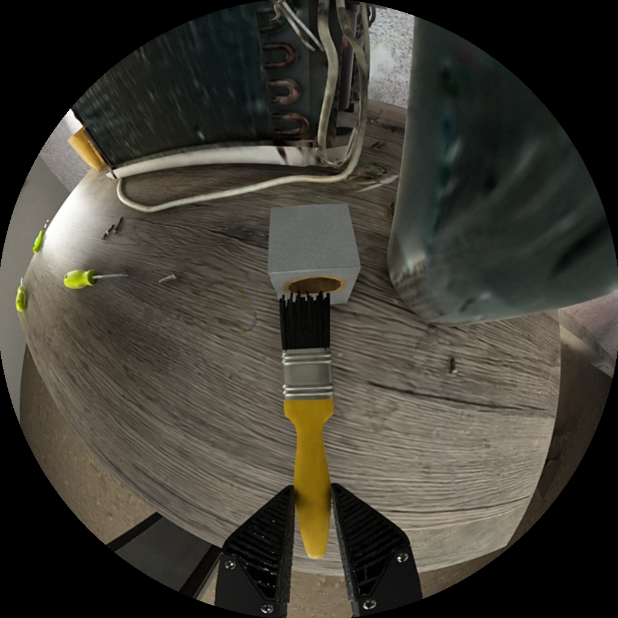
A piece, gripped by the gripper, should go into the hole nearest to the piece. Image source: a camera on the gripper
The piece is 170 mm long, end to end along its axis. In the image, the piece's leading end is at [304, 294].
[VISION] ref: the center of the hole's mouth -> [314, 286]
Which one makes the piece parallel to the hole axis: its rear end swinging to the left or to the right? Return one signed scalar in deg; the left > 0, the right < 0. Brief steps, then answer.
Leading end at [304, 294]
50 mm back along its center line: [307, 385]
If it were straight, that would be at [309, 385]
The difference has a component of 1.5 px to the left
At about 1.94 px/mm, that's 1.5 / 1.94 = 0.8 mm
Its rear end leans asin(0.8 / 50) = 1° that way, so its leading end points to the right
Final answer: -1
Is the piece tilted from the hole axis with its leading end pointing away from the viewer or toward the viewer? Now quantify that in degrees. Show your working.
If it were straight, the piece would be seen about 68° from end-on
It's seen about 68° from end-on
Its rear end leans 68 - 68 = 0°
Final answer: 0 degrees
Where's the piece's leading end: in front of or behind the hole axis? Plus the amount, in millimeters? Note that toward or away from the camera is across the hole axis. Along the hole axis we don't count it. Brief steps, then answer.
Leading end at [304, 294], hole at [314, 286]
Gap along the axis ≈ 6.3 mm
Pushed straight in, it lands at [303, 284]
Its miss has a component of 1.9 px toward the viewer
Scale that way ≈ 0.72 px/mm
Offset = 1.9 / 0.72 = 2.6 mm
Final answer: 2.6 mm in front
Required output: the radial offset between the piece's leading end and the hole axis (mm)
7.0
